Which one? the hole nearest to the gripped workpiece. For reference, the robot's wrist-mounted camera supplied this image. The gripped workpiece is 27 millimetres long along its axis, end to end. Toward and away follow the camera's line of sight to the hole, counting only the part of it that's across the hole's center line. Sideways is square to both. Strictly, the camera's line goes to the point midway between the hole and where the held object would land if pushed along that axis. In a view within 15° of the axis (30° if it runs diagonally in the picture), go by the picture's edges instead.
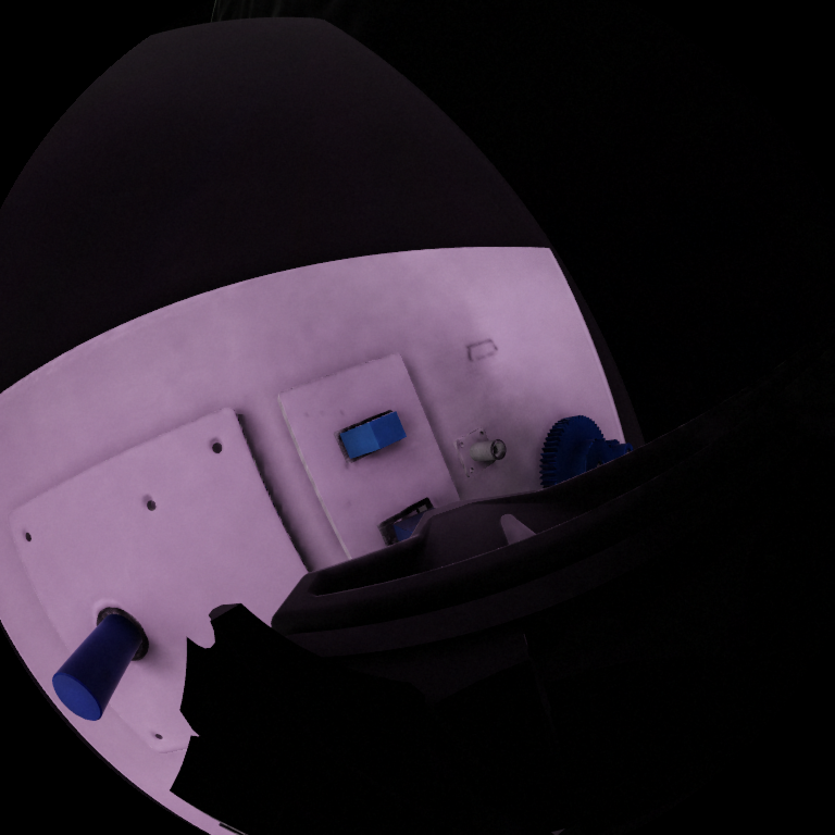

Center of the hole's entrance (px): [411, 526]
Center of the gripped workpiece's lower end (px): [415, 526]
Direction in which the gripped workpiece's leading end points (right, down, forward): [-0.49, 0.14, 0.86]
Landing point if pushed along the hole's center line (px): [412, 525]
